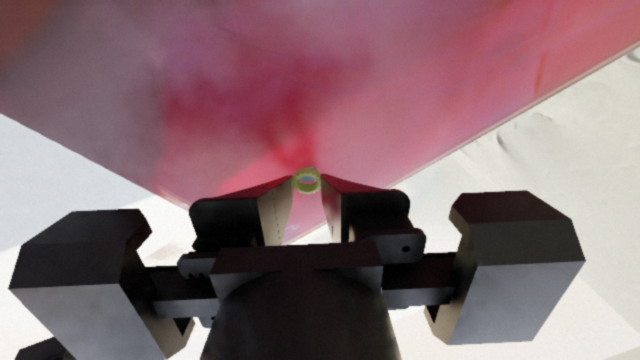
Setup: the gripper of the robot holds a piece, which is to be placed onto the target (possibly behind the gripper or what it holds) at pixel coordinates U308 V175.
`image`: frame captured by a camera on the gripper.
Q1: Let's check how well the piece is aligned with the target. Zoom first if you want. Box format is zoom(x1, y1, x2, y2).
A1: zoom(270, 150, 370, 250)
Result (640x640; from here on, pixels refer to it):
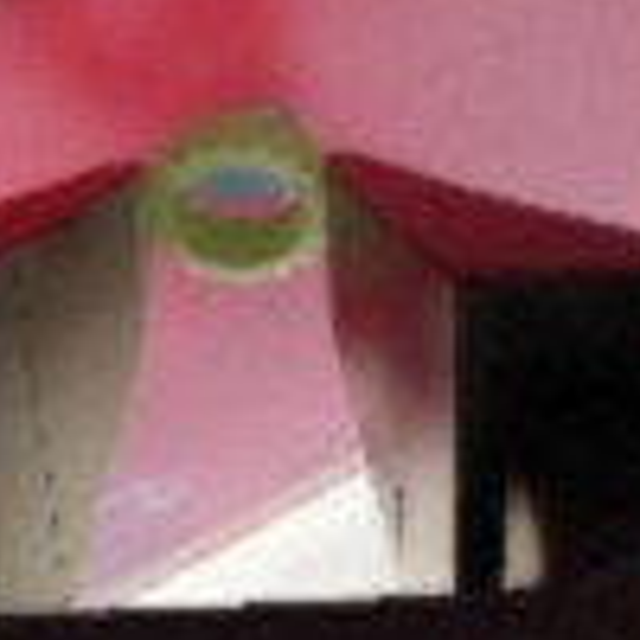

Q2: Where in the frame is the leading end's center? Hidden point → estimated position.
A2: (240, 177)

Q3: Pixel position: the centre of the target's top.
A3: (247, 162)

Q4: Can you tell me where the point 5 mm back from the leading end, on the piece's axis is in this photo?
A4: (239, 207)

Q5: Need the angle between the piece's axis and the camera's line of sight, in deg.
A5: 41°

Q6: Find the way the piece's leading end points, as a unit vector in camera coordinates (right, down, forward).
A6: [-0.02, -0.67, 0.75]

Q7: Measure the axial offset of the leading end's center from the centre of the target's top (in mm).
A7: 4 mm

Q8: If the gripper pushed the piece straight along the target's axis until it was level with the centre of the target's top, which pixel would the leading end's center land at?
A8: (232, 154)

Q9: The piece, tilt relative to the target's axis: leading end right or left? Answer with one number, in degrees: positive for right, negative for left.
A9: +13

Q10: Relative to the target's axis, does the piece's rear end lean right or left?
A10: Left

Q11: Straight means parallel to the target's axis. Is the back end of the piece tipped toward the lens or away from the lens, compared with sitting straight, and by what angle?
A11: Toward the lens, 5°
